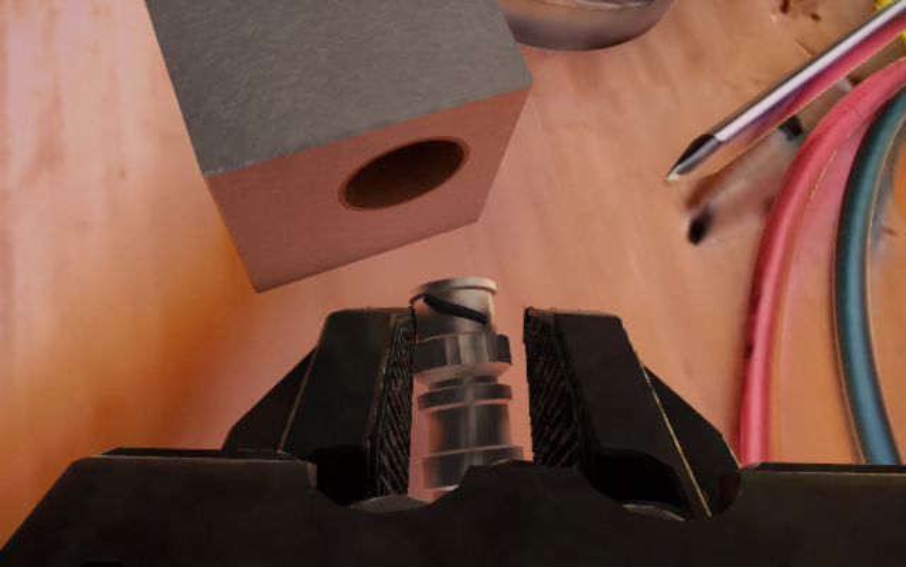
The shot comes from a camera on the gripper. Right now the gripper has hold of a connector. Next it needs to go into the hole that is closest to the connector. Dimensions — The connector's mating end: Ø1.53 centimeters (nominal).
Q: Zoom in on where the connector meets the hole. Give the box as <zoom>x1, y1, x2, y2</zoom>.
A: <zoom>210, 77, 700, 567</zoom>
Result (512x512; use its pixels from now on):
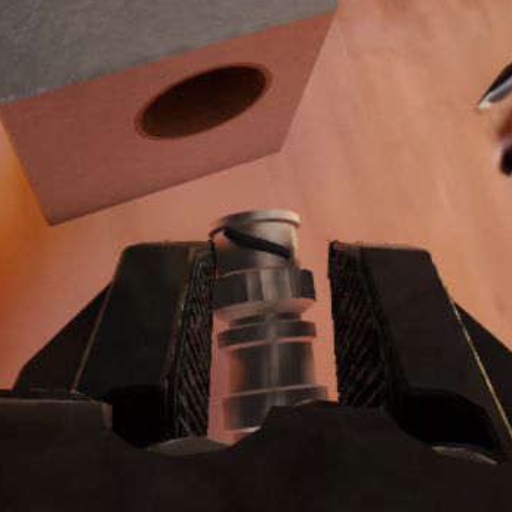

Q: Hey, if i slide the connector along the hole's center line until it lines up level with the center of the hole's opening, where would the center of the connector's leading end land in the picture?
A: (203, 102)

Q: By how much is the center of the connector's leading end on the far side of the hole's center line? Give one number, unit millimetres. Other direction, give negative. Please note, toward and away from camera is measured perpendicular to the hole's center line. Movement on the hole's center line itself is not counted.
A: -0.7

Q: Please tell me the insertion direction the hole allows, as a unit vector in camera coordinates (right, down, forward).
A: [-0.37, -0.90, 0.24]

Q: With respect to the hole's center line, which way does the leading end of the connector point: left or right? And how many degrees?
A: right, 15 degrees

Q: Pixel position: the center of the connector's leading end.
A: (253, 222)

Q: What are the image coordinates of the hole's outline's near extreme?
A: (192, 76)

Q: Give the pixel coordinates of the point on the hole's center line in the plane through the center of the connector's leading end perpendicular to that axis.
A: (253, 224)

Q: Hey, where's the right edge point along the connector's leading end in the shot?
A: (298, 216)

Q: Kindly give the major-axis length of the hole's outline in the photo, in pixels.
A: 135 px

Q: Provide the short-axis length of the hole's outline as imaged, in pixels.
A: 54 px

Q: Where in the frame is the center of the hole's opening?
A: (204, 104)

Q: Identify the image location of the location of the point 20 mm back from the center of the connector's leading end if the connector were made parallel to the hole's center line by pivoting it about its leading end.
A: (307, 355)

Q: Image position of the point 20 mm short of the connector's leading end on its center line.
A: (270, 365)

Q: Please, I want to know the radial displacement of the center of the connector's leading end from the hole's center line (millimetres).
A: 0.7 mm
